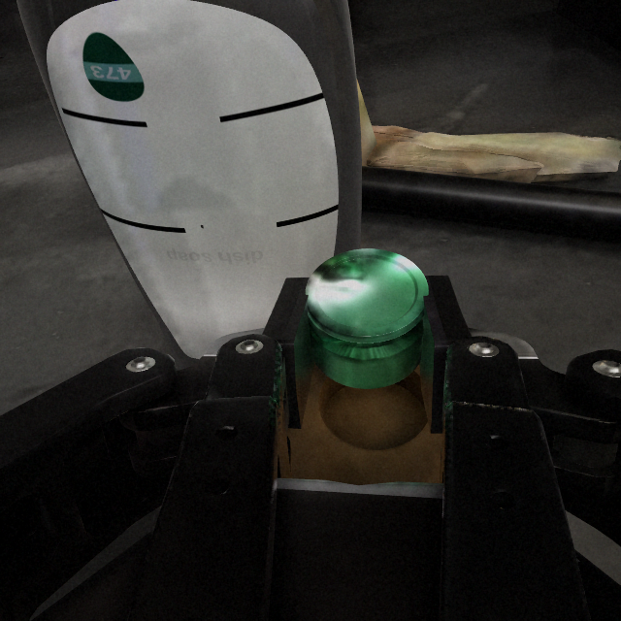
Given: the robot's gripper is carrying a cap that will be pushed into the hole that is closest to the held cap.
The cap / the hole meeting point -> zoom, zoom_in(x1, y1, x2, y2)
zoom_in(210, 230, 520, 540)
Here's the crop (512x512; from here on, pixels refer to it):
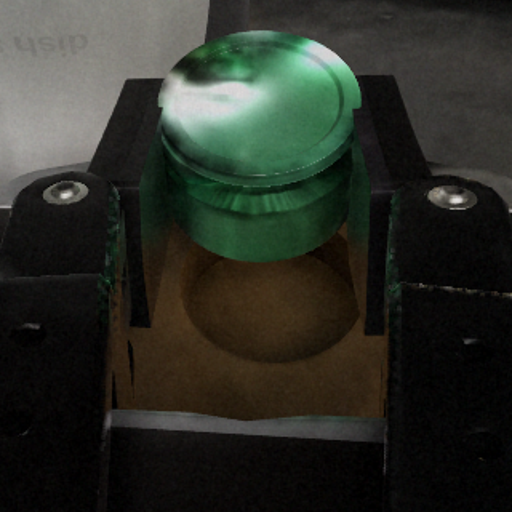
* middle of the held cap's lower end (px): (259, 183)
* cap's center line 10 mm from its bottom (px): (257, 142)
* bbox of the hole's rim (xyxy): [179, 209, 365, 363]
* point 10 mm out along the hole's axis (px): (271, 245)
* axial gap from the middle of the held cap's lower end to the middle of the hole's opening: 23.5 mm
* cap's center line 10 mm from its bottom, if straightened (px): (258, 140)
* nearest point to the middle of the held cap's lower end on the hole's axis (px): (270, 193)
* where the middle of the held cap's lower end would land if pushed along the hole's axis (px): (261, 270)
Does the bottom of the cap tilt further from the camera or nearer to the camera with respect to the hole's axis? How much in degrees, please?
3.0° further
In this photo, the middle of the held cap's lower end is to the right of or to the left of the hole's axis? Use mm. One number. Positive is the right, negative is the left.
-1.8
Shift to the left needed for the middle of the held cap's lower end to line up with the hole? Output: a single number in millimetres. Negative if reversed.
-1.8
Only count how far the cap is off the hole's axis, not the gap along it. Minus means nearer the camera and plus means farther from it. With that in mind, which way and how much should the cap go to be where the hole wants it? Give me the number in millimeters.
-2.2 mm
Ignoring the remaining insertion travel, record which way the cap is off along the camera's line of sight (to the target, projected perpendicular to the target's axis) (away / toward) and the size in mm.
Away, 2.2 mm
